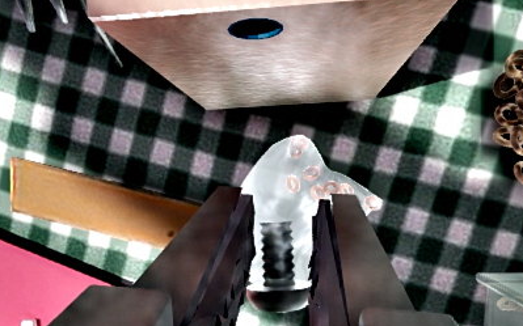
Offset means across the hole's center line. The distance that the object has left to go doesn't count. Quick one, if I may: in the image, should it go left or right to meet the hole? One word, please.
left
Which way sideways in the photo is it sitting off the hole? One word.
right
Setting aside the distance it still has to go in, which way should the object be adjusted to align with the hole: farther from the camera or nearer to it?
Nearer
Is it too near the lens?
No
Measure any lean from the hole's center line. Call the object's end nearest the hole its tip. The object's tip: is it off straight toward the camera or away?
Away, by 5°.
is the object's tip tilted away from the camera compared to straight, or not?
yes
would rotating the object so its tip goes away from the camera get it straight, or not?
no
